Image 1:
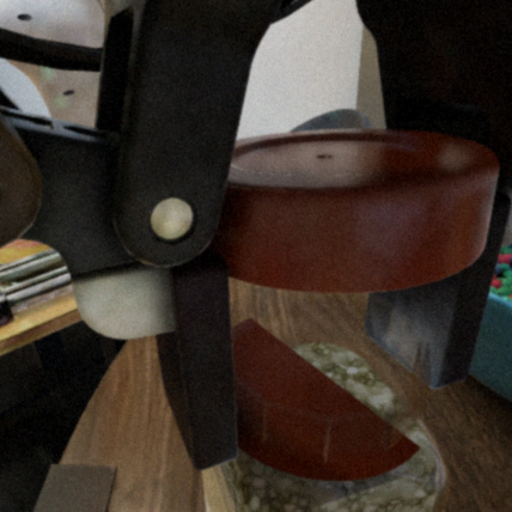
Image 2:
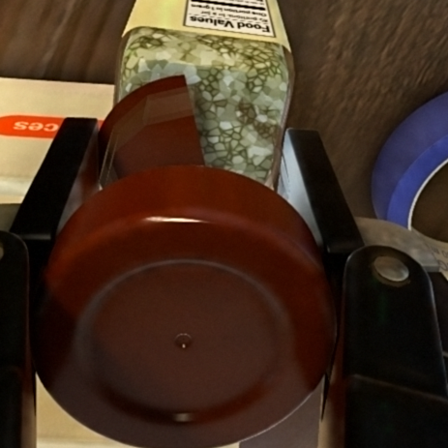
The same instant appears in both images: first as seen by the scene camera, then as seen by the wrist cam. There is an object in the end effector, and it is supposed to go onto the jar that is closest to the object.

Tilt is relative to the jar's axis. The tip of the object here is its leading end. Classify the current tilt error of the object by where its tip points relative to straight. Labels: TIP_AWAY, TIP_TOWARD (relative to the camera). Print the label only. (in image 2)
TIP_AWAY

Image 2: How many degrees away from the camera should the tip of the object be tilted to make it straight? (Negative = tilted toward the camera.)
-6°
